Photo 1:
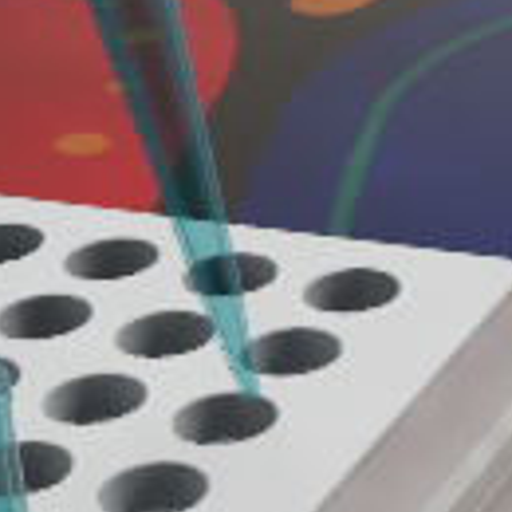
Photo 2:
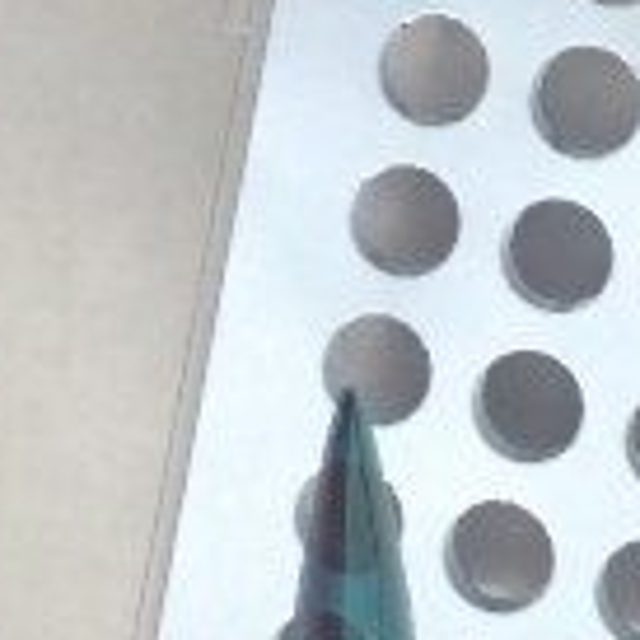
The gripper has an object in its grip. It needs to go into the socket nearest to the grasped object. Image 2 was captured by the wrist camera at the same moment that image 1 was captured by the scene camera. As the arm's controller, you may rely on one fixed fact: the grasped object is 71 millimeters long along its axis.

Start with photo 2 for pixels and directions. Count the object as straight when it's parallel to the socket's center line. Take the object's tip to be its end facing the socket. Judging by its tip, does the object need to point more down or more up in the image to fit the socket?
down

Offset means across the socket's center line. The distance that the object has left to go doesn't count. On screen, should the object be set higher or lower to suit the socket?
higher

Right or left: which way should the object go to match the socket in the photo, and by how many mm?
Right, 1.7 mm

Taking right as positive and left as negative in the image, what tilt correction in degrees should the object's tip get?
12°
